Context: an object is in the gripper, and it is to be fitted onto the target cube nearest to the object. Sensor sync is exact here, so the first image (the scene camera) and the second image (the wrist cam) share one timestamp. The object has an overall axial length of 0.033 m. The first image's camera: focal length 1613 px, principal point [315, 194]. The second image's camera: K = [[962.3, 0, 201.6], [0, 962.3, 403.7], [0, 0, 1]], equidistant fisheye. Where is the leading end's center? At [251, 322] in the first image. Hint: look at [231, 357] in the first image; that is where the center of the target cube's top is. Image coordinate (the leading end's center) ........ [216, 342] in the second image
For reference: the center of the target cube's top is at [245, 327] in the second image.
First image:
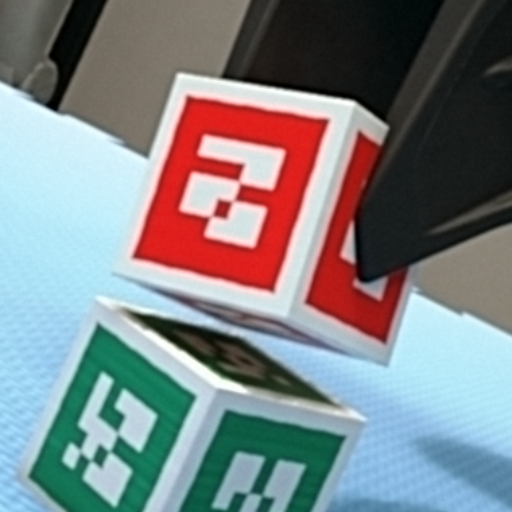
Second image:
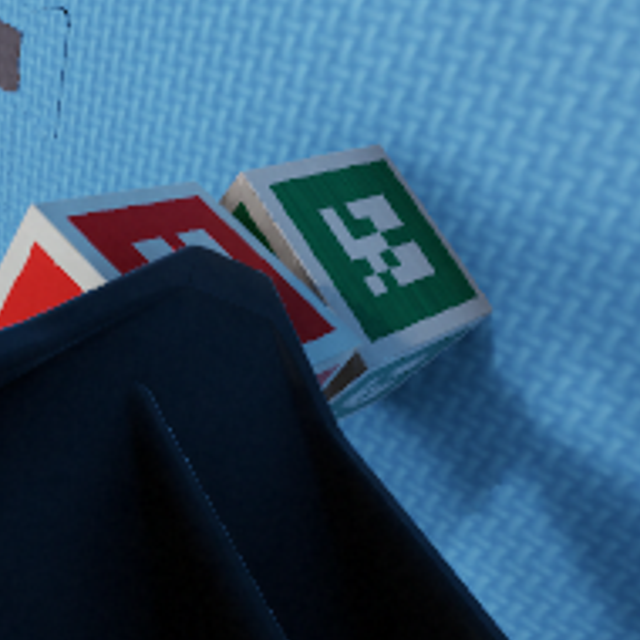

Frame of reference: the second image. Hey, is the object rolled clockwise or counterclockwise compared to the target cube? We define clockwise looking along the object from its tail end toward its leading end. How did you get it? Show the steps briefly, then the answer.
Across its leading end, its midline runs from [141, 266] to [295, 424]
Matched to the target cube, that would run from [153, 251] to [282, 437]
So it's rolled about 11° counterclockwise
Final answer: Counterclockwise
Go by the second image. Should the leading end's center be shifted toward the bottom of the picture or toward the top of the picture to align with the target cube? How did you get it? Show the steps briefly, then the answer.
Leading end at [216, 342], target cube at [245, 327]
Gap along the axis ≈ 6.2 mm
Pushed straight on, it lands at [247, 330]
Its miss has a component of 4.4 px toward the bottom of the picture
Scale that way ≈ 6.85 px/mm
Offset = 4.4 / 6.85 = 0.6 mm
Final answer: Up
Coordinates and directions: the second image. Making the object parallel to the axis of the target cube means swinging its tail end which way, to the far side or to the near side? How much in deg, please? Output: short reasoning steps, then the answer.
If it were straight, the object would be seen about 52° from end-on
It's seen about 36° from end-on
Its tail end leans 52 - 36 = 16° to the near side, so its leading end points to the far side
Final answer: 16° to the far side
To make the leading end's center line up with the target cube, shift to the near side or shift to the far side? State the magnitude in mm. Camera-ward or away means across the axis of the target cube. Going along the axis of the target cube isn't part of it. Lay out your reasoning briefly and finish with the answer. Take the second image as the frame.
The second image: leading end at [216, 342], target cube at [245, 327]
The first image: leading end at [251, 322], target cube at [231, 357]
Let g be the gap along the axis, d the offset away from the second image's camera, and s the offset downward in the second image
s ≈ 0.6 mm
In the second image it looks 4.6 mm out along the axis: 0.76 g + 0.65 d = 4.6
In the first image it looks 6.2 mm out along the axis: 0.98 g - 0.17 d + 0.09 s = 6.2
Solving: g = 6.2 mm, d = -0.2 mm
Final answer: 0.2 mm to the far side
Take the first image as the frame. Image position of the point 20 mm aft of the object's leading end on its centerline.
[290, 199]
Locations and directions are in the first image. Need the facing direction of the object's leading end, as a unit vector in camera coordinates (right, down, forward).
[-0.30, 0.94, -0.17]
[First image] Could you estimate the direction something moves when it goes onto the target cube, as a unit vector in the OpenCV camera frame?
[-0.42, 0.91, 0.07]
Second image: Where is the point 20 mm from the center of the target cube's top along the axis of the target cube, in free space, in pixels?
[138, 366]
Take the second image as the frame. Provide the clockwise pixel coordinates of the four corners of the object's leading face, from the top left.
[195, 180], [364, 341], [235, 495], [94, 343]
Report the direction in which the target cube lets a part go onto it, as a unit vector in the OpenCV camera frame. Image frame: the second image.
[0.74, -0.31, 0.59]
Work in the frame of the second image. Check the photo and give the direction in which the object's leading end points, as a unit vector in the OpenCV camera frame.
[0.56, -0.26, 0.78]
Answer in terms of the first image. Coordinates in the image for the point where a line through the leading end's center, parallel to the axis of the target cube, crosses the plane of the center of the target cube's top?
[235, 358]
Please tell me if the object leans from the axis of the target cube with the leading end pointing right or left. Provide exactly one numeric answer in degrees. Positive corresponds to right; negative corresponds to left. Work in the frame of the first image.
7
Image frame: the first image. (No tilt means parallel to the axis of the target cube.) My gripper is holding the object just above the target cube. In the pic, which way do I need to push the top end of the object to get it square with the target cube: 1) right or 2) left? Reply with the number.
1
